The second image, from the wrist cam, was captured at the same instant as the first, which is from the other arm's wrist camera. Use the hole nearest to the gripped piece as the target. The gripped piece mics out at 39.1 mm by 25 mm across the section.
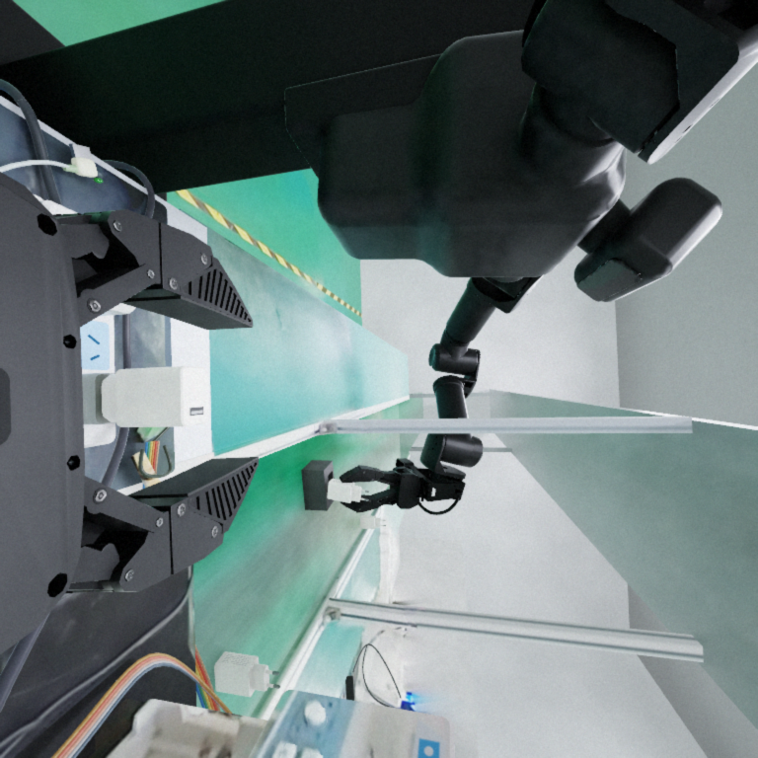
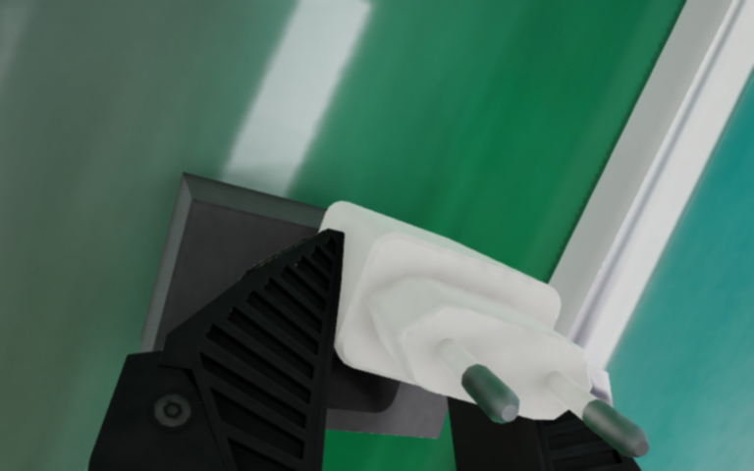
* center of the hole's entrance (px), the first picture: (330, 482)
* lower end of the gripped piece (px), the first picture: (329, 488)
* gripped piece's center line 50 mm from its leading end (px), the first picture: (351, 492)
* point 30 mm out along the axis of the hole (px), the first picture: (343, 482)
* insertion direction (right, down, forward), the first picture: [-0.98, 0.03, 0.20]
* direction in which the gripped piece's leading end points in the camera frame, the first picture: [-0.97, -0.11, 0.22]
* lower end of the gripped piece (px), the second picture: (382, 263)
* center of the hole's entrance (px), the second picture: (337, 359)
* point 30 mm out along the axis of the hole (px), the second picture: (374, 413)
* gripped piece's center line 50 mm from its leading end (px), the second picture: (451, 322)
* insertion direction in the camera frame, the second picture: [-0.36, -0.23, 0.90]
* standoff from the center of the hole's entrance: 8.2 mm
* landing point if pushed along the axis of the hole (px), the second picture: (371, 255)
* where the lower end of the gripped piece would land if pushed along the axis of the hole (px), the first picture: (326, 488)
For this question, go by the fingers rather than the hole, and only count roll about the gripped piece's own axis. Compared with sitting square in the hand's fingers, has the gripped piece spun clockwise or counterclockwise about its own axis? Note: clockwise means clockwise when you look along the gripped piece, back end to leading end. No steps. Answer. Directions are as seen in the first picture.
counterclockwise
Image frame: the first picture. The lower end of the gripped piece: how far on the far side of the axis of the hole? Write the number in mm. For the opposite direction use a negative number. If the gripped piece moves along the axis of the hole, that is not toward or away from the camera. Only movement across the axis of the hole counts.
-28.9
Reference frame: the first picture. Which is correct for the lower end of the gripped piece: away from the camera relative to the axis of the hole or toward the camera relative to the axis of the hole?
toward
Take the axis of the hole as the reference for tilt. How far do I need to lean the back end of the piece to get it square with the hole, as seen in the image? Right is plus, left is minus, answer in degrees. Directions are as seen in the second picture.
7.3°
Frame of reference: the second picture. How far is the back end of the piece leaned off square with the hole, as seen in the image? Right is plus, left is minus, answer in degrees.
-7.3°
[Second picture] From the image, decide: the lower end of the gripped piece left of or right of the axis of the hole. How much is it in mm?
right, 10.7 mm
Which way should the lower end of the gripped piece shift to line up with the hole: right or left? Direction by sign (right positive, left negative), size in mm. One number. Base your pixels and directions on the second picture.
-10.7
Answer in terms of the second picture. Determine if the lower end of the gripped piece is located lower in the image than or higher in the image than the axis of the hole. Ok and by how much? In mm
higher, 29.9 mm
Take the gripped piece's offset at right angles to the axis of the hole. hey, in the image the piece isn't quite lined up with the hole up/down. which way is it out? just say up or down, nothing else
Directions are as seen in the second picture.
up
